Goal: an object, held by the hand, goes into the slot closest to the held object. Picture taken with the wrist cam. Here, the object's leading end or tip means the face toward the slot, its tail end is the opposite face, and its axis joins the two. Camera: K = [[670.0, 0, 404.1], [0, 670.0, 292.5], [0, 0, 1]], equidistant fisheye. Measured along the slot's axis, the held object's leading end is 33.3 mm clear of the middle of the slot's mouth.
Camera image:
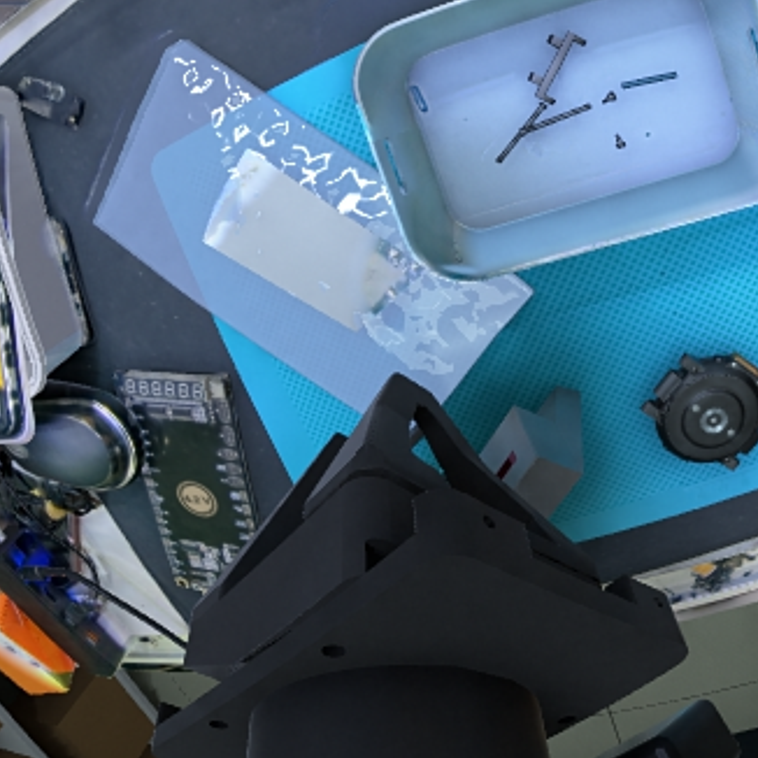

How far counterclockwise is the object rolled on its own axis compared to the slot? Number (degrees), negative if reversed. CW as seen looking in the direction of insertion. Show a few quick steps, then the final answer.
Across its leading end, its midline runs from [406, 474] to [445, 433]
Matched to the slot, that would run from [406, 474] to [445, 432]
So it's rolled about 1° clockwise
=> -1
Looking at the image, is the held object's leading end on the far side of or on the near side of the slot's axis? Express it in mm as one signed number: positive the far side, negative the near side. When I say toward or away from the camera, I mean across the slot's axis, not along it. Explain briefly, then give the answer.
Leading end at [425, 454], slot at [489, 490]
Gap along the axis ≈ 33.3 mm
Pushed straight in, it lands at [514, 487]
Its miss has a component of 22.5 px to the near side
Scale that way ≈ 1.44 px/mm
Offset = 22.5 / 1.44 = 15.6 mm
=> -15.6
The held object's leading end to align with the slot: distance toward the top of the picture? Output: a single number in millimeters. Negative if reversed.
-3.8
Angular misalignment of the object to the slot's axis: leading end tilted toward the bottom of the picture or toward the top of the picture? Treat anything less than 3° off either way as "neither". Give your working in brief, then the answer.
Leading end at [425, 454]
10 mm back along its center line: [399, 437]
If it were straight, that would be at [396, 442]
The difference has a component of 6.0 px toward the top of the picture
At about 3.31 px/mm, that's 6.0 / 3.31 = 1.8 mm
Its tail end leans asin(1.8 / 10) = 10° that way, so its leading end points toward the bottom of the picture
=> down
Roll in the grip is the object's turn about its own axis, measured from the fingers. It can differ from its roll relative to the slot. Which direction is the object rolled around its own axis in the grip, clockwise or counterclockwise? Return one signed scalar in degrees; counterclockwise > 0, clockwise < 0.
5
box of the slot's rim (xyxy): [467, 456, 512, 522]
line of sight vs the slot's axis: 62°
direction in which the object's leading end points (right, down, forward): [0.79, 0.57, 0.20]
